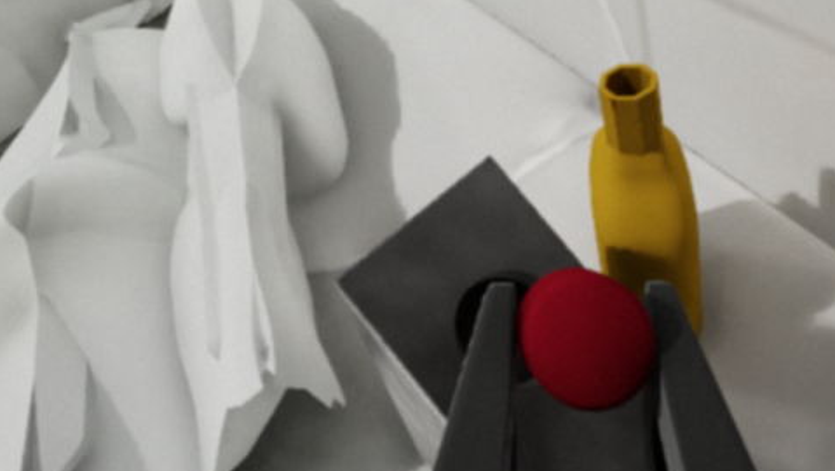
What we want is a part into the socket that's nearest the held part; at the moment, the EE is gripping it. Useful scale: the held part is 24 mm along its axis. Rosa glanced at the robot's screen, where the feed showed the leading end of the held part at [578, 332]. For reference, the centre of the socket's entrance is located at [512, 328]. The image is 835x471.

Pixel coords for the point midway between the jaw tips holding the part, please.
[578, 302]
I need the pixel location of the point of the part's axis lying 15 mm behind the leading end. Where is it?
[594, 339]
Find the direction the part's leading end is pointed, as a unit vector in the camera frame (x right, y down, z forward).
[-0.07, 0.19, 0.98]
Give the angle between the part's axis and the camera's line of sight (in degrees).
8
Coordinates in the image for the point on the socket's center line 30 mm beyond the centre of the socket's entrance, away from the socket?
[542, 319]
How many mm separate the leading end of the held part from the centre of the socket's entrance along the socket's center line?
Hard to tell from nearly end-on: probably 18 to 35 mm. A look from the side would help.
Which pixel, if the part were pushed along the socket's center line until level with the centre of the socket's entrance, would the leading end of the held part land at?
[543, 339]
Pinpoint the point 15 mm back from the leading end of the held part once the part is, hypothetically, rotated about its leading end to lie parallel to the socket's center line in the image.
[604, 327]
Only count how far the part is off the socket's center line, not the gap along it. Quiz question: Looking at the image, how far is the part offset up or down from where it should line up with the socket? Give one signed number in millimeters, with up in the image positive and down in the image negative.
-1.7 mm
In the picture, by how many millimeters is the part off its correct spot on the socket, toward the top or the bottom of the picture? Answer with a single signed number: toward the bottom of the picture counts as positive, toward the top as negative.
+1.7 mm
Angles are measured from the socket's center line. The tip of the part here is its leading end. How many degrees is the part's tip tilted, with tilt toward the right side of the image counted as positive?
5°
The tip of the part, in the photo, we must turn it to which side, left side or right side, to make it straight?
left
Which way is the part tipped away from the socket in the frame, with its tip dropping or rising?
rising
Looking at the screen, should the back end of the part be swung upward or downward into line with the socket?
upward
